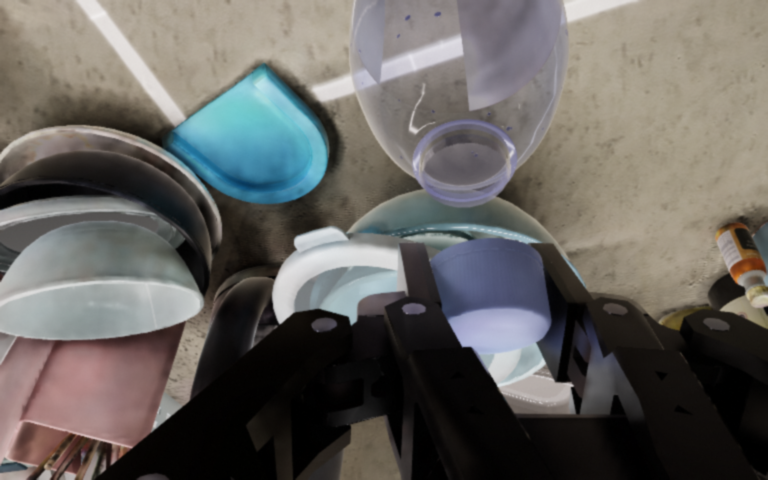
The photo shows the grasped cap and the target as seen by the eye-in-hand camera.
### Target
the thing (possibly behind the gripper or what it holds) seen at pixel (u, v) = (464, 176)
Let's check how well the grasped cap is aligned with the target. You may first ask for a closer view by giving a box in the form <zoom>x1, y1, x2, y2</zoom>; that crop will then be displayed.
<zoom>340, 60, 640, 360</zoom>
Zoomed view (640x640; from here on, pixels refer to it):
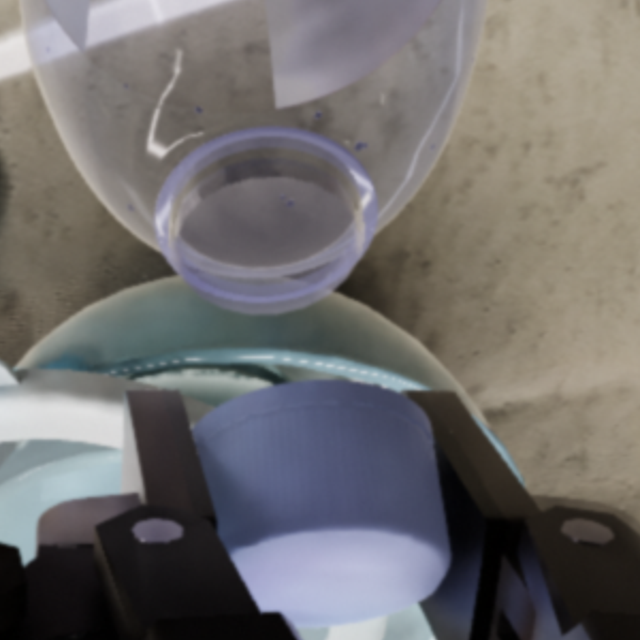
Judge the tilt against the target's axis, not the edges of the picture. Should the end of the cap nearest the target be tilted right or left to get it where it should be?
right
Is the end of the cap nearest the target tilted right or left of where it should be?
left
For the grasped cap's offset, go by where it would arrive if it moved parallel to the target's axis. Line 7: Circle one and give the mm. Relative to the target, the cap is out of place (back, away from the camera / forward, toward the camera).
Back, away from the camera, 6 mm
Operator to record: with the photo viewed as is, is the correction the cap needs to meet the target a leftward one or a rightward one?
Leftward
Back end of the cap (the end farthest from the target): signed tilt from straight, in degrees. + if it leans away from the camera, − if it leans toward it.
11°
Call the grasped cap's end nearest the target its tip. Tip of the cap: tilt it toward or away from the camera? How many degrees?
Away, 11°
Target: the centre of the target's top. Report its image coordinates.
(266, 249)
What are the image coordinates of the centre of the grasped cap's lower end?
(305, 444)
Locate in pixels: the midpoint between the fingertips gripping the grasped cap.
(281, 456)
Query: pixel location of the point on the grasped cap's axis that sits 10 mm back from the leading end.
(314, 517)
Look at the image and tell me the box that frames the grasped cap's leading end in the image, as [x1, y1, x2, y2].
[183, 378, 431, 500]
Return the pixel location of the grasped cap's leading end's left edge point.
(183, 456)
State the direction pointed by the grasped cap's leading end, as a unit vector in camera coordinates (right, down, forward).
[-0.02, -0.85, 0.53]
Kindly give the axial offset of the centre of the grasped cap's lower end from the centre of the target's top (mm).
30
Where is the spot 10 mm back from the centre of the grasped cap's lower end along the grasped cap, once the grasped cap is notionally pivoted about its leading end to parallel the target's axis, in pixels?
(311, 509)
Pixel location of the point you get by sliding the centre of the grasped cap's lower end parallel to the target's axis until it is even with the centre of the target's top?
(290, 279)
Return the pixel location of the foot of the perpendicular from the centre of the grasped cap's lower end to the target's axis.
(278, 414)
